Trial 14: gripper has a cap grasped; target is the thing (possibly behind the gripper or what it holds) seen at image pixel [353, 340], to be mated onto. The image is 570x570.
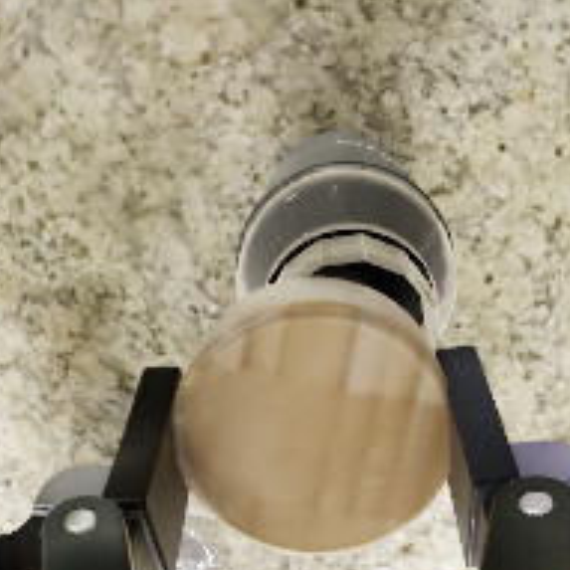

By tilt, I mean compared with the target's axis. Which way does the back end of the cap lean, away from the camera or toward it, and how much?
Toward the camera, 3 degrees.

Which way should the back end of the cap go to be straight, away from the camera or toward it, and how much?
Away from the camera, 3 degrees.

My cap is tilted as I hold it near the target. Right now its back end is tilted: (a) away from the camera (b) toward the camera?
b

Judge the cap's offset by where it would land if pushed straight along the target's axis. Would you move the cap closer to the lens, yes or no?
Yes

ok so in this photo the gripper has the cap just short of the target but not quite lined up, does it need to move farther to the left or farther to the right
farther to the right
